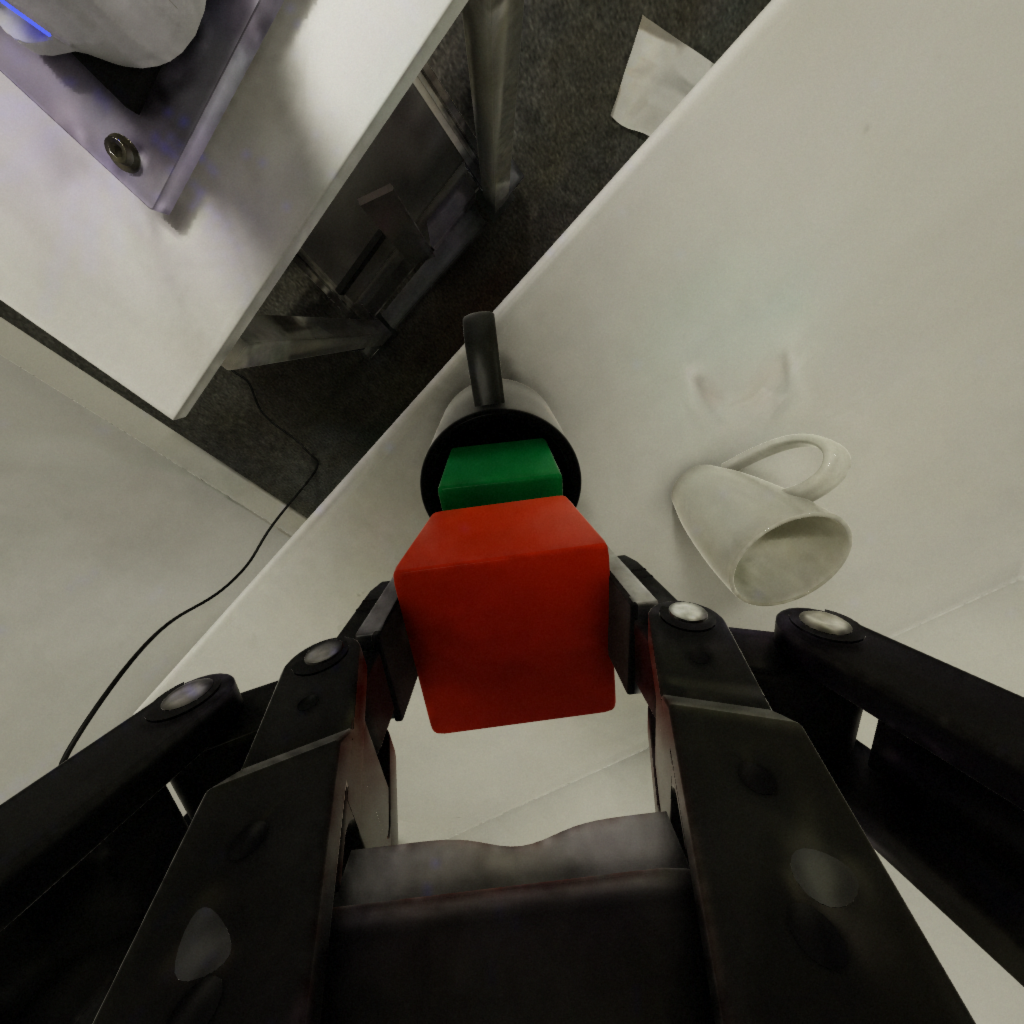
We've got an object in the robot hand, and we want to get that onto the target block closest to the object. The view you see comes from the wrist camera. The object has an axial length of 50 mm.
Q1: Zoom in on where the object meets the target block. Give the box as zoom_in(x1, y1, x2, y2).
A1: zoom_in(260, 390, 680, 810)
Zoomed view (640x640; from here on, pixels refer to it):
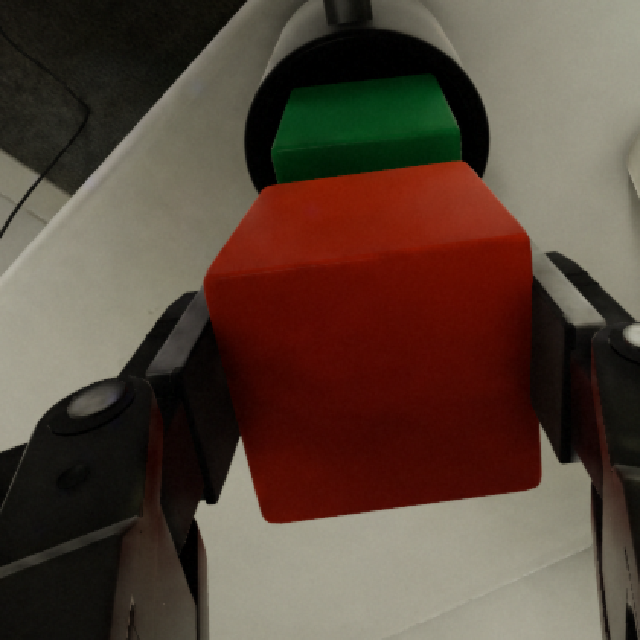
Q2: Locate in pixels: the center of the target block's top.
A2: [375, 219]
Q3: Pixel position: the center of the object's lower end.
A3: [377, 262]
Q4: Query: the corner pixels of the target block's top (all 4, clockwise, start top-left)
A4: [268, 150], [462, 128], [464, 277], [302, 295]
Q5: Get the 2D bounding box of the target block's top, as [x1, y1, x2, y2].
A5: [268, 128, 464, 295]
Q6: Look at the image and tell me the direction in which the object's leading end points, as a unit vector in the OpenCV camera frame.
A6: [-0.04, -0.28, 0.96]
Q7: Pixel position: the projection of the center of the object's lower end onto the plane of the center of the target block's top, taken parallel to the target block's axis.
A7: [375, 228]
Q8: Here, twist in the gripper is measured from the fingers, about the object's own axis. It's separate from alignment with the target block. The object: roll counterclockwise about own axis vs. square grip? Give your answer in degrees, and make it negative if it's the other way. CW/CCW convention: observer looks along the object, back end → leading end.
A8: 1.4
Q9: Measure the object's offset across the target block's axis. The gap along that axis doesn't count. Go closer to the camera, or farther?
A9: Closer.
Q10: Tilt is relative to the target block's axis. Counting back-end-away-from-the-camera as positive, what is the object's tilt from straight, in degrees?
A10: -13.7 degrees
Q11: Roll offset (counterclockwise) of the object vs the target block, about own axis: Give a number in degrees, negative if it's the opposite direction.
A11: 1.2
